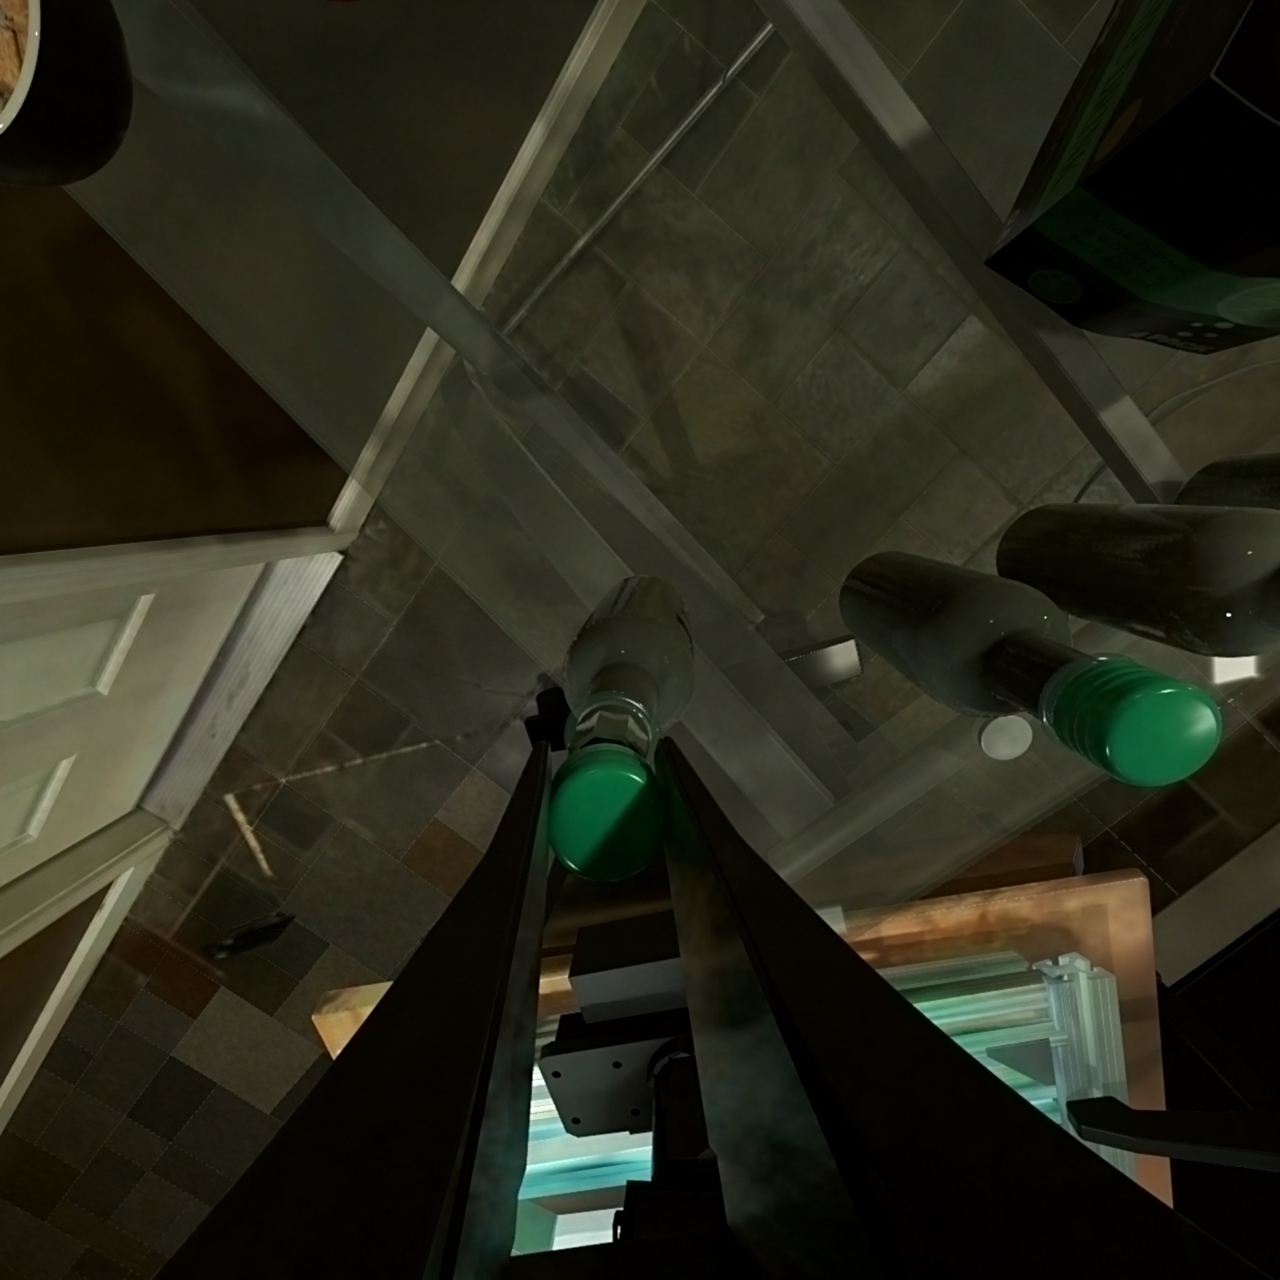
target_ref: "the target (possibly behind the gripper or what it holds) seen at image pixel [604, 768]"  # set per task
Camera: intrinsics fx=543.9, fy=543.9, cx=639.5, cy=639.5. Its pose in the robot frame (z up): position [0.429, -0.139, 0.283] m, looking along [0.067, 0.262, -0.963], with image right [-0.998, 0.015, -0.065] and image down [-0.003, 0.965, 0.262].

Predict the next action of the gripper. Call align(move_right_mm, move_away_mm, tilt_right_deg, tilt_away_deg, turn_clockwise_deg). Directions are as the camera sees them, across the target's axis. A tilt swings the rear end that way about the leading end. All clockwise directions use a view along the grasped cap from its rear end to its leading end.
align(-1.7, -3.2, -7, 16, 0)
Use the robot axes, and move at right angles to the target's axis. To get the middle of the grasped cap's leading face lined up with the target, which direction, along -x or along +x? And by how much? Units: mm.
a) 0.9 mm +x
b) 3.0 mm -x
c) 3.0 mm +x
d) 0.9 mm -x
a
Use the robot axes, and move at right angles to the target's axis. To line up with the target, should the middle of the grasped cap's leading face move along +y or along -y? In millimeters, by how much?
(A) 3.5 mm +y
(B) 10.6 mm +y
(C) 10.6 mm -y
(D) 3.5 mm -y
D
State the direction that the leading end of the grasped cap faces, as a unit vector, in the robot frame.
[0.18, 0.23, -0.96]
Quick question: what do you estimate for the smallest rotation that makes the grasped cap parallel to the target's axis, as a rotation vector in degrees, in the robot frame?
[-13, 10, 0]
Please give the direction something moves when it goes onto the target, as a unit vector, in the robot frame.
[0.00, 0.00, -1.00]
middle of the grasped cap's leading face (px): (604, 798)
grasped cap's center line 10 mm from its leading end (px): (606, 813)
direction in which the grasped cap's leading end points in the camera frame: [-0.11, -0.03, 0.99]
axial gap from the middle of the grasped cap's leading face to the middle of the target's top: 7.5 mm
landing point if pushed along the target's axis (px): (608, 781)
